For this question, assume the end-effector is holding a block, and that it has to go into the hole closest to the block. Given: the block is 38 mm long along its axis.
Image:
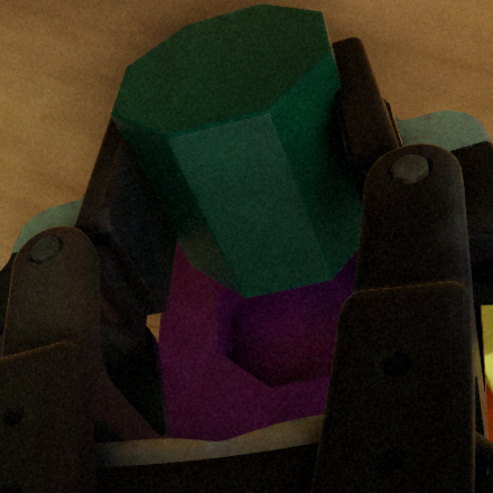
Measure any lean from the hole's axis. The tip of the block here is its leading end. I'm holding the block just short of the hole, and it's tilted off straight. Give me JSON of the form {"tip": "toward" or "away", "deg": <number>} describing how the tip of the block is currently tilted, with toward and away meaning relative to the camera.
{"tip": "toward", "deg": 3}

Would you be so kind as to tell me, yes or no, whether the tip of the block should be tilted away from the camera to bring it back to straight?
Yes

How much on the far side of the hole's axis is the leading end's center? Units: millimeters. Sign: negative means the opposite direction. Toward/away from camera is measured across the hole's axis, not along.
3.9

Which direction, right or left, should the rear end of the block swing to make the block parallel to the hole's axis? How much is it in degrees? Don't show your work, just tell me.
0°
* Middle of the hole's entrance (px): (301, 305)
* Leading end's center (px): (284, 219)
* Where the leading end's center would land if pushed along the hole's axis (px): (311, 286)
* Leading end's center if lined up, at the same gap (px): (272, 240)
